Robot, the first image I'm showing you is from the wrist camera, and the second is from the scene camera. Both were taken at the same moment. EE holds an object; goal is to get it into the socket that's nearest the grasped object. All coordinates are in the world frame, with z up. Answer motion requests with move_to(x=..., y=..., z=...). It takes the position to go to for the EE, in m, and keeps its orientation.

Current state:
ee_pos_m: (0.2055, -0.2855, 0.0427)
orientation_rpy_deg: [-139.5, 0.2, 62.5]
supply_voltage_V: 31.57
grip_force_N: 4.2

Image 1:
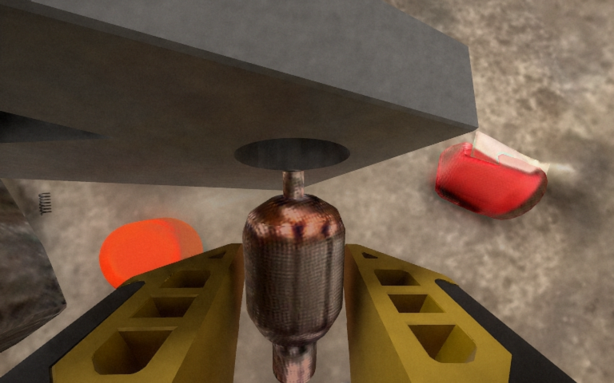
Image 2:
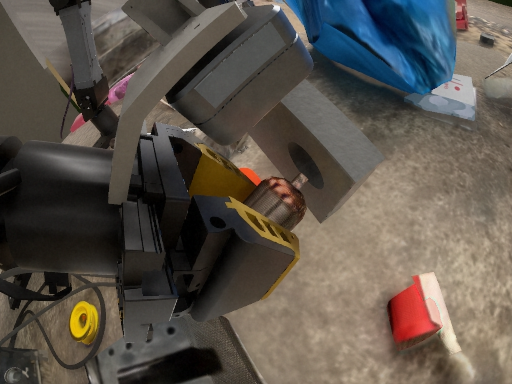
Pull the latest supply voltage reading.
31.57 V
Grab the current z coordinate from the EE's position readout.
0.0427 m
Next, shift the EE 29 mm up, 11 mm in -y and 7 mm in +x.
move_to(x=0.2125, y=-0.2965, z=0.0717)
